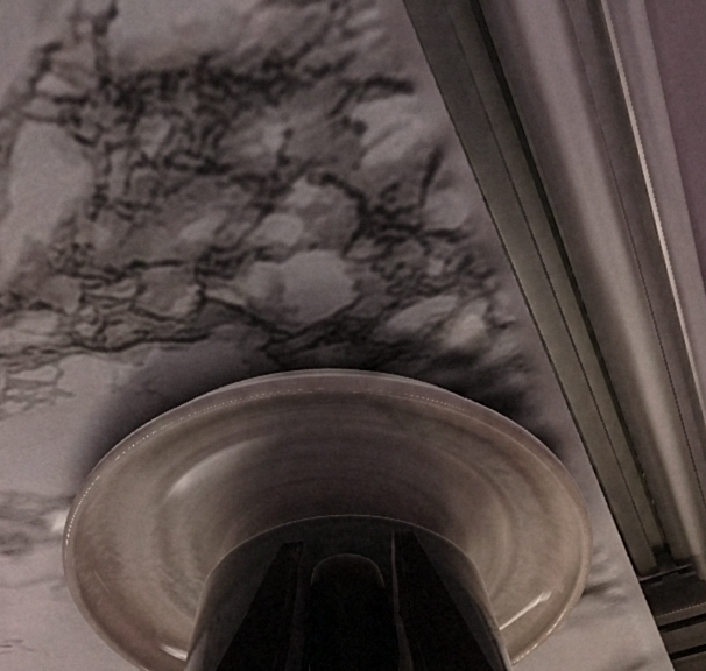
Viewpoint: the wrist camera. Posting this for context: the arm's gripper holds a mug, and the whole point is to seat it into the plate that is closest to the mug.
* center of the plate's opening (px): (328, 593)
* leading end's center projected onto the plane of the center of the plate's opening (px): (340, 568)
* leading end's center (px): (342, 594)
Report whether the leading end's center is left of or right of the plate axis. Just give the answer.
right
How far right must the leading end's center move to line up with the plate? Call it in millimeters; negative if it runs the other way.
-4.5
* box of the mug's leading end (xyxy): [209, 510, 474, 657]
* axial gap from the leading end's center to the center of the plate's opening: 9.6 mm
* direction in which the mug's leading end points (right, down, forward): [-0.02, -0.56, 0.83]
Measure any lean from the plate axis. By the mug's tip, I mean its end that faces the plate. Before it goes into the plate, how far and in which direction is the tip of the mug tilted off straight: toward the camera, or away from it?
4° toward the camera
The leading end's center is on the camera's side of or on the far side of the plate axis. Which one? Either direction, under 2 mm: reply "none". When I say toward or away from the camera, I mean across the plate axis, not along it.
camera's side
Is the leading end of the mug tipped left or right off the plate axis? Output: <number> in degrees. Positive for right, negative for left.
0
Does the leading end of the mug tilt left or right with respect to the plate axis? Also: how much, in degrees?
0 degrees
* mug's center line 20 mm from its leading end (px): (345, 660)
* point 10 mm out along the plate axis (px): (329, 620)
